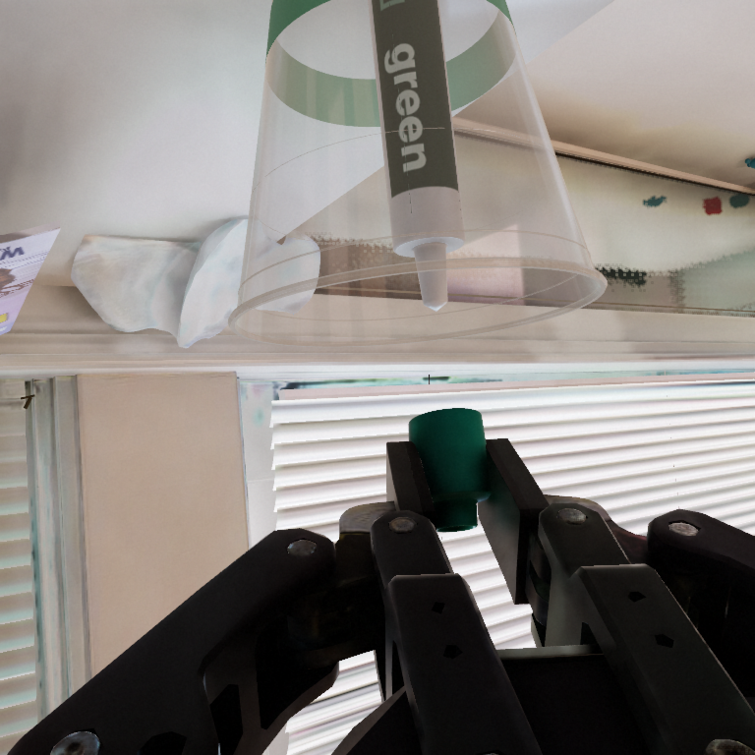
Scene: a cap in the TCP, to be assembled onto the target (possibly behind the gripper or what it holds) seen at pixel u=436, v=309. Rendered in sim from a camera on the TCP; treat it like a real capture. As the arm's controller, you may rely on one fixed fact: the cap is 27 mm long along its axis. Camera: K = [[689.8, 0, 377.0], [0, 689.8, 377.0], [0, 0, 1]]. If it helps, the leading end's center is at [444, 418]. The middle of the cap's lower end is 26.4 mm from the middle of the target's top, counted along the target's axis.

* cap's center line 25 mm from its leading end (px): [454, 519]
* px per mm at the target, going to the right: 4.1
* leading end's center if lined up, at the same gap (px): [447, 417]
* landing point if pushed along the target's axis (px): [433, 313]
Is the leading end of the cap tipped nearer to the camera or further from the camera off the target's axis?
further
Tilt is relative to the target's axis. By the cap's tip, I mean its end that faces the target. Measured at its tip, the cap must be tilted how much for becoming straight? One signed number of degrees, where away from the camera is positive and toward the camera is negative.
-15.7°
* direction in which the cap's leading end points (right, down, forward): [-0.06, -0.93, 0.36]
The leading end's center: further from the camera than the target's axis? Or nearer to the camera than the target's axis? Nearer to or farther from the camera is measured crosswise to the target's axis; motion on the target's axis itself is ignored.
further
